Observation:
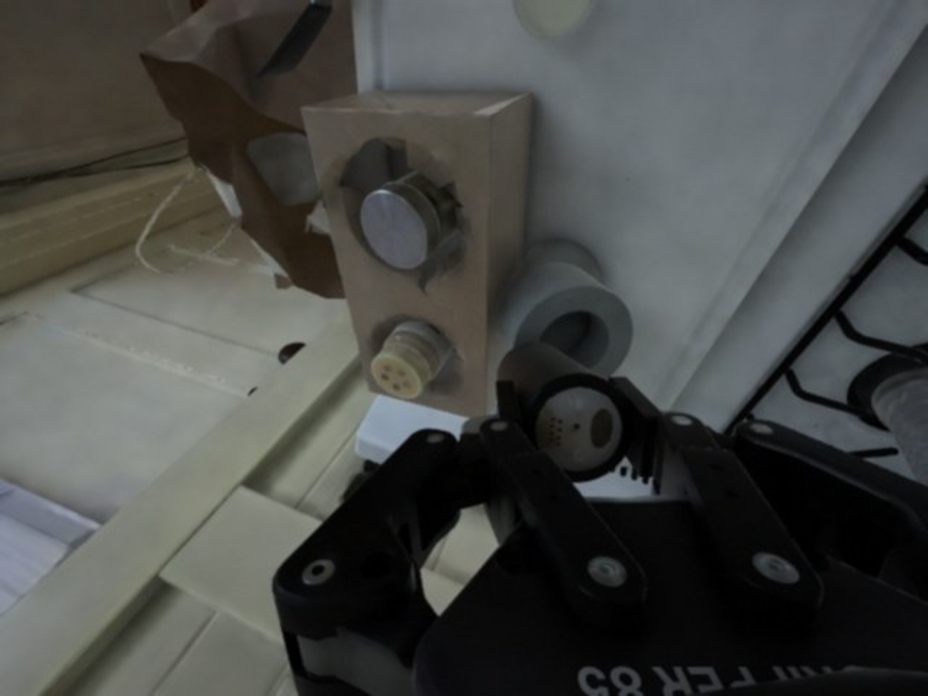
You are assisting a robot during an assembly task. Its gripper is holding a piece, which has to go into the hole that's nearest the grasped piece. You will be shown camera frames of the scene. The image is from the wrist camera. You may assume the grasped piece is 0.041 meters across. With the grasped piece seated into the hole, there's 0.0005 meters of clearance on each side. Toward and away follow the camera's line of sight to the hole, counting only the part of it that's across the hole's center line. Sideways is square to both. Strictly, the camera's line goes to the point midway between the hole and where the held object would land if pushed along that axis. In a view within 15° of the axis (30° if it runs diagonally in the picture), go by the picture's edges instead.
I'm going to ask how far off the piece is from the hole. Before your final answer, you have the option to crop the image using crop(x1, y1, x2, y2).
crop(330, 250, 690, 610)
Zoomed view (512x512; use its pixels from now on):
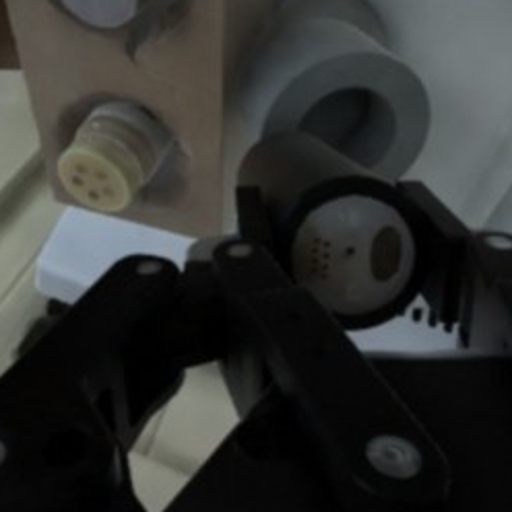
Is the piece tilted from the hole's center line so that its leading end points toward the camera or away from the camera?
Away
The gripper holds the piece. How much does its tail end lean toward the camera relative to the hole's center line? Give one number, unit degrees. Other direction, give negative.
21
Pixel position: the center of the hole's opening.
(346, 135)
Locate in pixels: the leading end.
(288, 182)
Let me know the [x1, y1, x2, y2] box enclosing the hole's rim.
[295, 87, 396, 179]
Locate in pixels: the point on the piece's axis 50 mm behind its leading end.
(313, 214)
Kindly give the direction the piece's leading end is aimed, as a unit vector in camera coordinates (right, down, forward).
[0.02, -0.12, 0.99]
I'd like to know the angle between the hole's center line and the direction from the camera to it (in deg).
34°
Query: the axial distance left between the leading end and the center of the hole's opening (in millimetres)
12.6 mm
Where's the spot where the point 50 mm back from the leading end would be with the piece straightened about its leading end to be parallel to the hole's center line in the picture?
(330, 265)
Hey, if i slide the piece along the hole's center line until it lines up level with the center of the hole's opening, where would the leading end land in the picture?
(280, 166)
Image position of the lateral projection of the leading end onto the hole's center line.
(357, 149)
